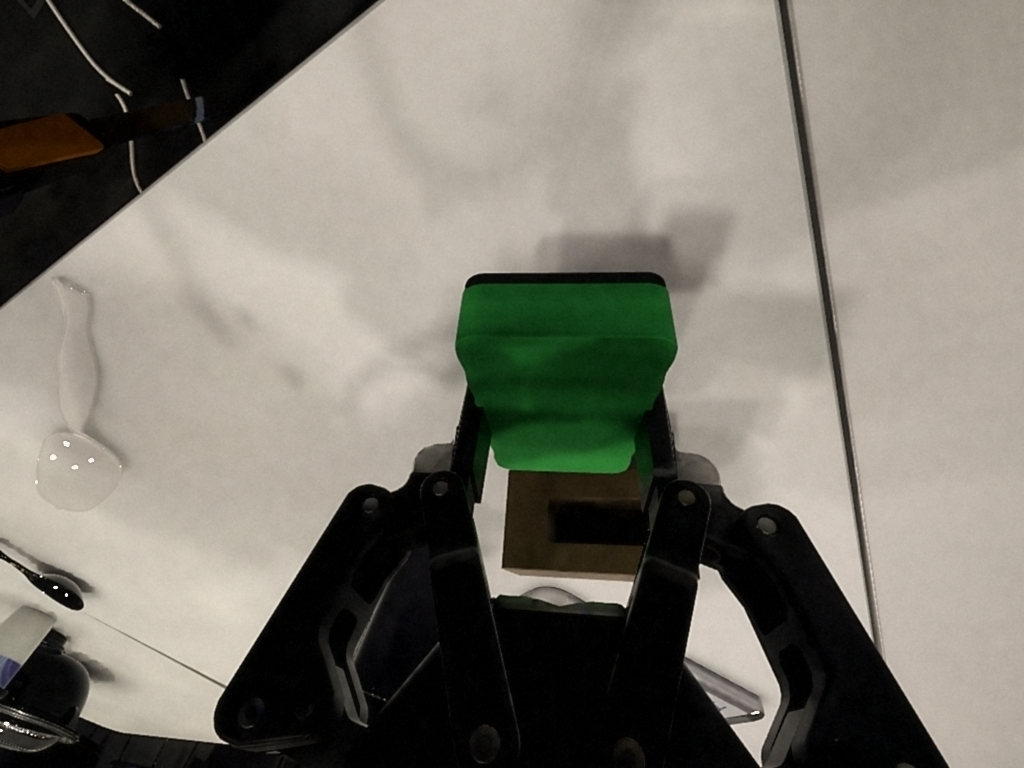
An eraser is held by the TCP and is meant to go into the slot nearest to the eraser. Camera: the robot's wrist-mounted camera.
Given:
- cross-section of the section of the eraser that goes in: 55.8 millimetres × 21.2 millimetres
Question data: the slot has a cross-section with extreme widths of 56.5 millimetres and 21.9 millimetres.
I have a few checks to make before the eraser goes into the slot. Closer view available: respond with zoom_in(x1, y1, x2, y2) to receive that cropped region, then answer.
zoom_in(400, 220, 800, 620)
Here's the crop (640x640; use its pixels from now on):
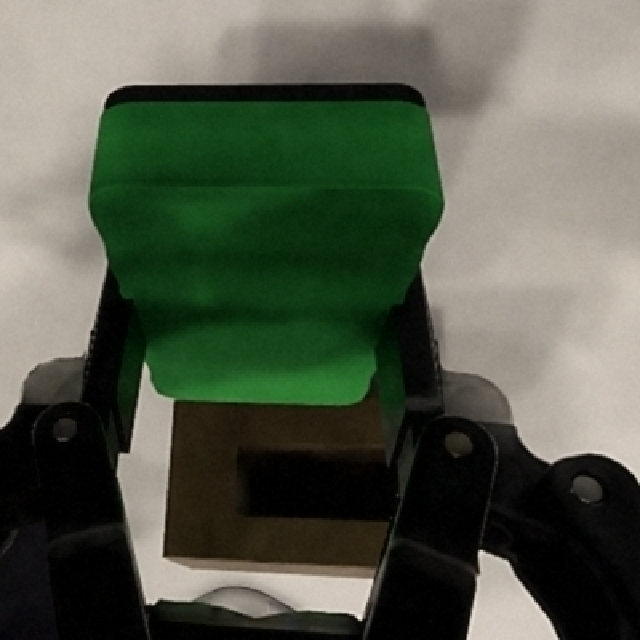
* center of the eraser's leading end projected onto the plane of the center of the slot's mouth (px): [274, 402]
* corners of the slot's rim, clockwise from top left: [237, 442], [425, 445], [431, 523], [234, 515]

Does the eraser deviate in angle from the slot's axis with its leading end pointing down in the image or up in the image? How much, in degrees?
down, 1.3°

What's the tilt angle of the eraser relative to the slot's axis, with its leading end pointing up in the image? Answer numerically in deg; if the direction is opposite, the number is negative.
-1.3
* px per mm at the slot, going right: 3.4
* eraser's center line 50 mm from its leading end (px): [259, 285]
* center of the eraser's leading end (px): [258, 367]
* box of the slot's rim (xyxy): [234, 442, 431, 523]

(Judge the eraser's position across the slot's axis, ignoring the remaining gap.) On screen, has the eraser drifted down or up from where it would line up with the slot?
Up

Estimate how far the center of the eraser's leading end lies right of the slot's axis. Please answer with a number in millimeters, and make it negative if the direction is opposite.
-14.9

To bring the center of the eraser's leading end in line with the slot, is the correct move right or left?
right

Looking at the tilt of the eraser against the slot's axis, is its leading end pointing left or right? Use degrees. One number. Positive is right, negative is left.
-8.9

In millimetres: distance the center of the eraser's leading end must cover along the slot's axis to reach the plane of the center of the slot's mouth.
Hard to tell from nearly end-on: probably 22 to 46 mm. A side view would settle it.
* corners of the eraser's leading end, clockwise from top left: [172, 330], [345, 334], [349, 406], [167, 400]
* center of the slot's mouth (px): [329, 480]
